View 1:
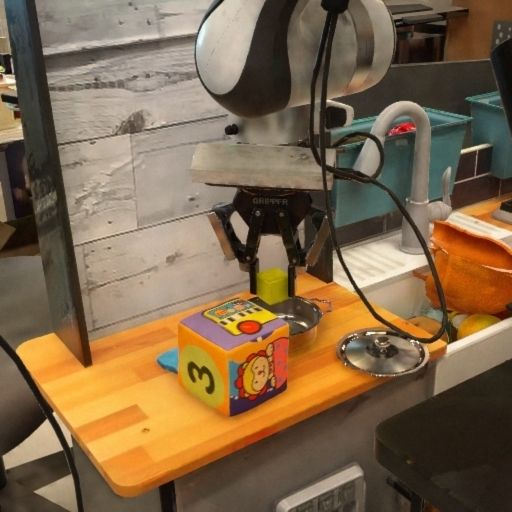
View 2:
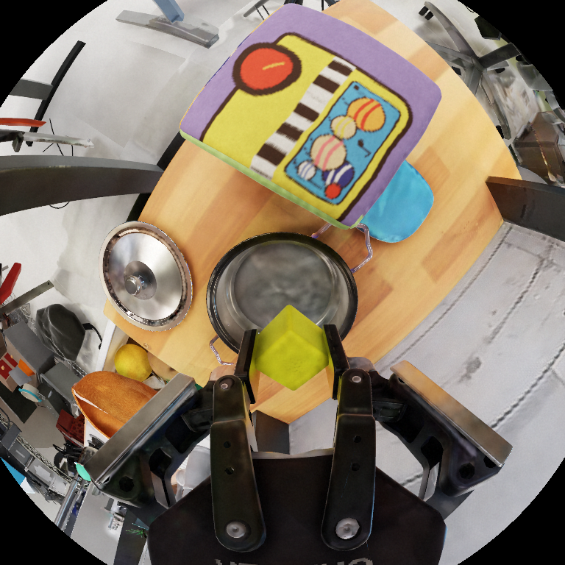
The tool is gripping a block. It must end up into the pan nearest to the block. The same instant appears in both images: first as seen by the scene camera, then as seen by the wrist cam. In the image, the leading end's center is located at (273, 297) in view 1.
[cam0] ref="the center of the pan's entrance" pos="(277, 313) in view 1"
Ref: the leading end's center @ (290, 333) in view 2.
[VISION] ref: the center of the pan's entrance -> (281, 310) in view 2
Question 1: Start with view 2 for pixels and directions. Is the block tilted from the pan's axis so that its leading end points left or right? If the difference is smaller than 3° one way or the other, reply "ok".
ok
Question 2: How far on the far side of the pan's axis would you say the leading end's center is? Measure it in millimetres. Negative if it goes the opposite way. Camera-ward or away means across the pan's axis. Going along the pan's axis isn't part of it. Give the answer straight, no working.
6.1
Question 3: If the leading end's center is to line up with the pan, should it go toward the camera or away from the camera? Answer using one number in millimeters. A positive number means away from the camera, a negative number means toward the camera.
-6.1
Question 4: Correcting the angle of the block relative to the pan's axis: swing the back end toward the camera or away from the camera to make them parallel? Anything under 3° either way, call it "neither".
neither
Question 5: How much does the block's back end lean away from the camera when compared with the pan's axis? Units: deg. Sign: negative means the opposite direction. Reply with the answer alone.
-1
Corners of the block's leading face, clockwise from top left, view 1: (255, 296), (276, 289), (291, 298), (270, 306)
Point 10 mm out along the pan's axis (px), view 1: (277, 306)
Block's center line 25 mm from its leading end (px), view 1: (272, 277)
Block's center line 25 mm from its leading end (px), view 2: (291, 360)
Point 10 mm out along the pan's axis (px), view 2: (281, 318)
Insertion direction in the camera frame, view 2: [0.01, -0.38, 0.93]
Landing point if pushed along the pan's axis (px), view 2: (290, 318)
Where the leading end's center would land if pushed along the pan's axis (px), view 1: (273, 310)
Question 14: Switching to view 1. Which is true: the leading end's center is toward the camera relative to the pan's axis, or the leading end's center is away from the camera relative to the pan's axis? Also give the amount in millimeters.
Away, 7.3 mm
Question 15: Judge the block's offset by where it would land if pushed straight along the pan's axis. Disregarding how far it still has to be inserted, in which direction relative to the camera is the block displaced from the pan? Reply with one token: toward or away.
away
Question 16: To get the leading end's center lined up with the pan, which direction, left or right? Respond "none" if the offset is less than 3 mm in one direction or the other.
Right
